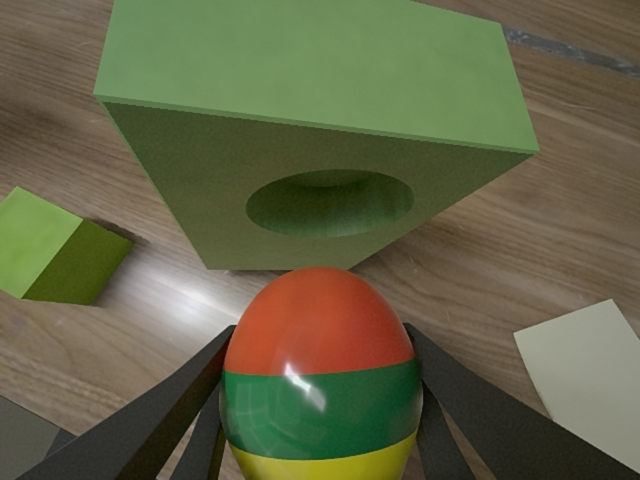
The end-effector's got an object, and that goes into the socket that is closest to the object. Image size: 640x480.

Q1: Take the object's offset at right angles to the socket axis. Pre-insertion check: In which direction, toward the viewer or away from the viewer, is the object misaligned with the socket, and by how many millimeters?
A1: Toward the viewer, 4.1 mm
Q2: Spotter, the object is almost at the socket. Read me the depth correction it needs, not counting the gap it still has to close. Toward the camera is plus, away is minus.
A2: -4.1 mm
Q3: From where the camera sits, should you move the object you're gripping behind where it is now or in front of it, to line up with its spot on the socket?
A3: Behind
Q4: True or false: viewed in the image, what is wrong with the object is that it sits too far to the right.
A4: False
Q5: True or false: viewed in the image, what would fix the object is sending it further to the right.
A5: True
